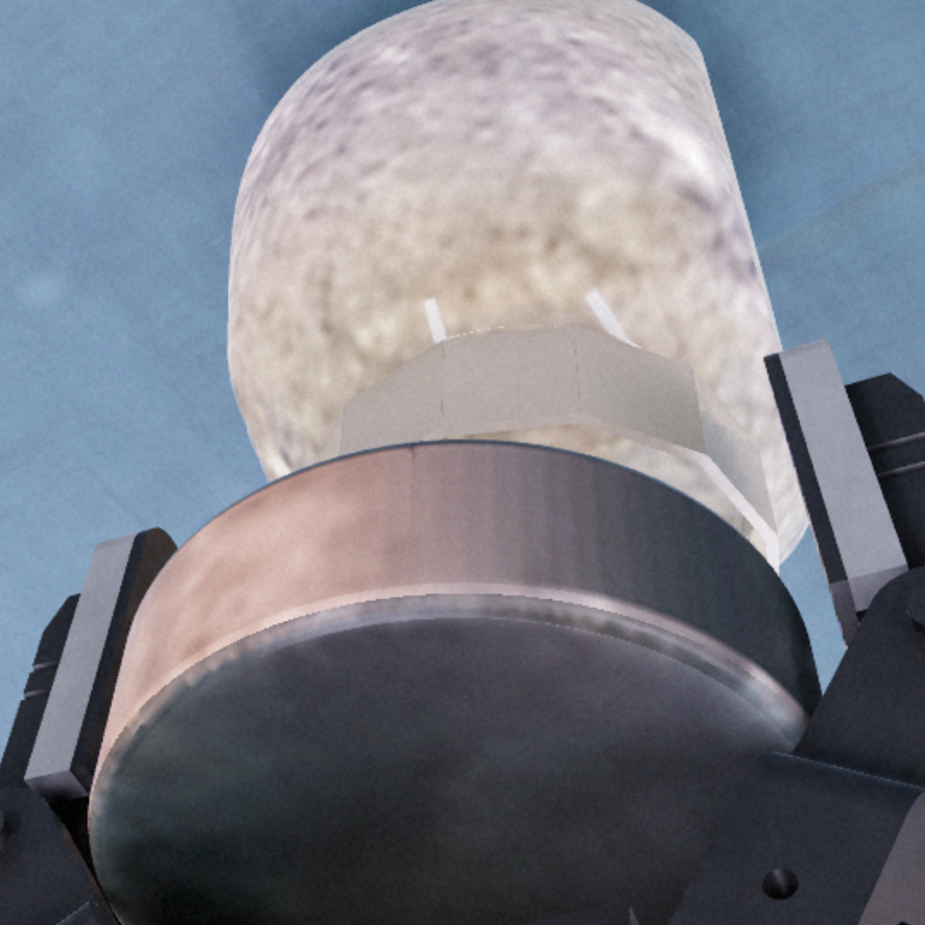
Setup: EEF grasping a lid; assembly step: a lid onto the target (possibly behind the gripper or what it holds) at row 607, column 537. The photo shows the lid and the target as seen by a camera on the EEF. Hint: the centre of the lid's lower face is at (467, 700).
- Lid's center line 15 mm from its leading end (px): (466, 825)
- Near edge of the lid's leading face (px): (456, 430)
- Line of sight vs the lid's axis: 47°
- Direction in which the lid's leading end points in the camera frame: [0.02, -0.64, 0.77]
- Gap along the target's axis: 32.6 mm
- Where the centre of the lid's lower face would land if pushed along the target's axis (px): (469, 484)

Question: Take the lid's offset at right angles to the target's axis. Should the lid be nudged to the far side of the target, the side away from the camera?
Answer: Yes

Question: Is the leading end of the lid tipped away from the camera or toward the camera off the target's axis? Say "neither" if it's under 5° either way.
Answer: neither
